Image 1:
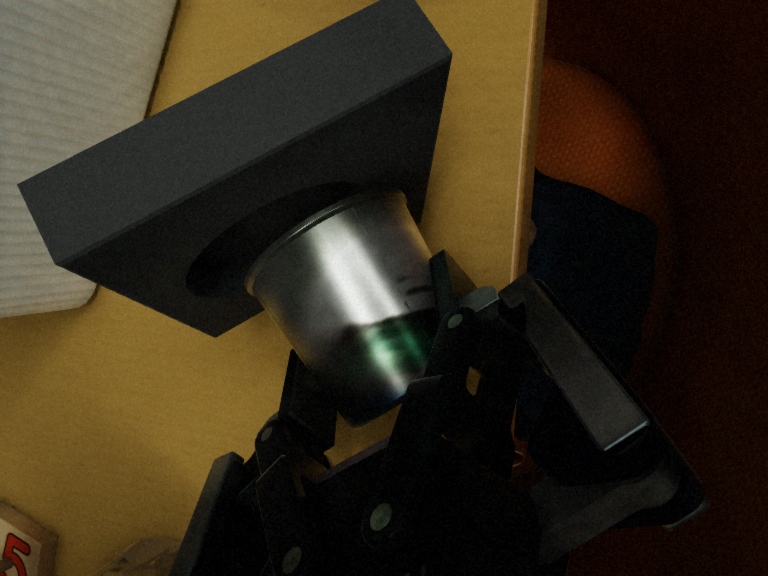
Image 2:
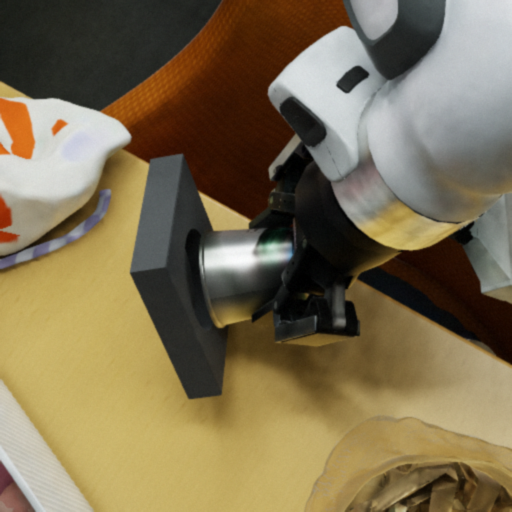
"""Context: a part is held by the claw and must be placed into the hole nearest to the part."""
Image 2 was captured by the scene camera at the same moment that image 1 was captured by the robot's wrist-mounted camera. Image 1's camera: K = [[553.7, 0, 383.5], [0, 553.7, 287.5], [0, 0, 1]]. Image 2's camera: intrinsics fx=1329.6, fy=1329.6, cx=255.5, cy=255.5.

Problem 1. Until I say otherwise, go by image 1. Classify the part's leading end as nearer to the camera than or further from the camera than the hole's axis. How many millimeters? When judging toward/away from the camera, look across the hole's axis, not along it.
further, 16 mm

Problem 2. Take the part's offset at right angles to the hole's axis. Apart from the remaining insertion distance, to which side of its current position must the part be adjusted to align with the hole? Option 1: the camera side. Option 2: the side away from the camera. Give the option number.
1

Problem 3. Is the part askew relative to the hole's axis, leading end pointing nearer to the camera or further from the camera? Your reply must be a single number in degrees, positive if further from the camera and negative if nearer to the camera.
-1

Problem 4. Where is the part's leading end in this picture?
[327, 243]

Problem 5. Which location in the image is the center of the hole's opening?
[281, 244]

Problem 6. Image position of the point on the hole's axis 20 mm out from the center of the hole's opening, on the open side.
[309, 292]

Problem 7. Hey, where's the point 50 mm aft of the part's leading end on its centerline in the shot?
[397, 358]

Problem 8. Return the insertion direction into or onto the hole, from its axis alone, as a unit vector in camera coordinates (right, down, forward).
[-0.51, -0.84, 0.19]

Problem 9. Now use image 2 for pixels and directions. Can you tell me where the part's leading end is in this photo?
[213, 278]

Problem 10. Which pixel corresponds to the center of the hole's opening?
[200, 279]

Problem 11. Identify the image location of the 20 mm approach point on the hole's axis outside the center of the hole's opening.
[229, 275]

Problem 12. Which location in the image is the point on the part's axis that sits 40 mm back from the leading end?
[270, 270]

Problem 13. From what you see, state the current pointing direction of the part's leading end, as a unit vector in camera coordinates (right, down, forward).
[-0.97, 0.15, 0.21]

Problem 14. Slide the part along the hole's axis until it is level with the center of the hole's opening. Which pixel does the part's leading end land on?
[209, 279]

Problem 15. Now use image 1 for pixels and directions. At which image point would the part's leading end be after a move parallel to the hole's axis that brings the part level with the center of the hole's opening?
[323, 237]
